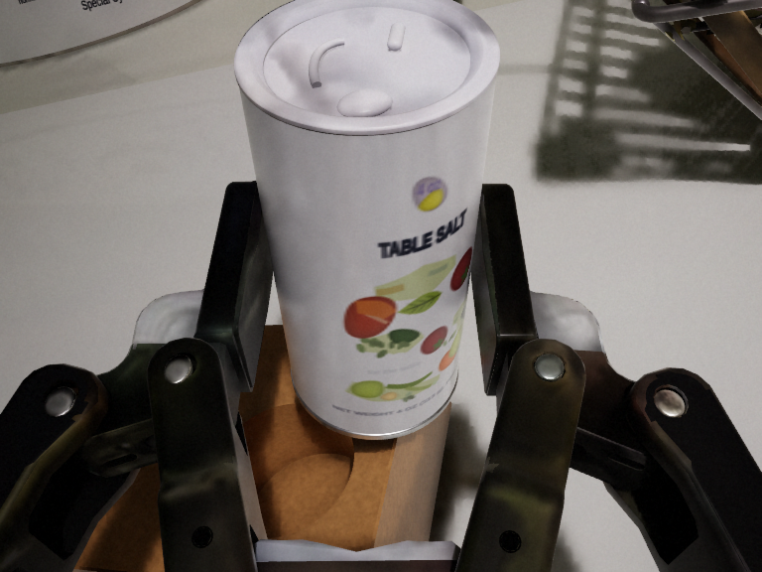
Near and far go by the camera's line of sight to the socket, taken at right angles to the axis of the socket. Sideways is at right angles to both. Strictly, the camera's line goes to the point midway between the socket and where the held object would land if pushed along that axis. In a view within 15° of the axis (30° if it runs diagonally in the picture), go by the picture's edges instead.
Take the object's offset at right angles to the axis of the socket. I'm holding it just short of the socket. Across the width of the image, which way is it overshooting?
To the right.

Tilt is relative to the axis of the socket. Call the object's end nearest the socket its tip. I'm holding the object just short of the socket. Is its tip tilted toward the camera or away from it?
Away from the camera.

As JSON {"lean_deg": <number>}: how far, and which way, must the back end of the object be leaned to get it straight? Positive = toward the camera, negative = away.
{"lean_deg": -11}

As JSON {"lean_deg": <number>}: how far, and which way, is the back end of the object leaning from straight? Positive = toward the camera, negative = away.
{"lean_deg": 11}

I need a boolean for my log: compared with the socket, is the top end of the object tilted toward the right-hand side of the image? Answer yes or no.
yes

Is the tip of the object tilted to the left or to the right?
The tip is tilted to the left.

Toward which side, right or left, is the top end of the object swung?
right
